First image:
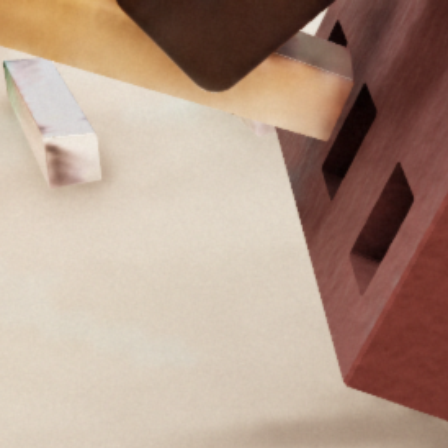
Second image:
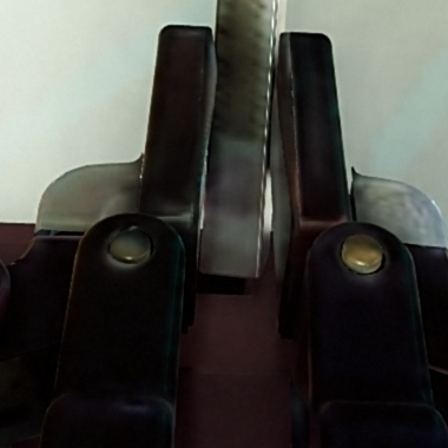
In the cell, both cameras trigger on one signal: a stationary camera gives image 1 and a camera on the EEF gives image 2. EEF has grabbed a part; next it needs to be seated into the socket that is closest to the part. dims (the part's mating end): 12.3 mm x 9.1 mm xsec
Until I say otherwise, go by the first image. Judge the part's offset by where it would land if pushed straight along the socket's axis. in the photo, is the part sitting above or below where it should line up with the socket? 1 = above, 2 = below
1

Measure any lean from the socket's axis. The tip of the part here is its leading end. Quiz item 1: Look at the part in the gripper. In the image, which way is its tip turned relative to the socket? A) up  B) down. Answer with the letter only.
A

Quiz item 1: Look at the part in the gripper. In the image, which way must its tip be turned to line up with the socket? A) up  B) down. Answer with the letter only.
B

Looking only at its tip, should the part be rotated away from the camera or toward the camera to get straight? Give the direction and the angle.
Away from the camera, 2°

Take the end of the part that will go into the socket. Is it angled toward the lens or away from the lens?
Toward the lens

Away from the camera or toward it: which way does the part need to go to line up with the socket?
toward

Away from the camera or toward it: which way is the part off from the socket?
away
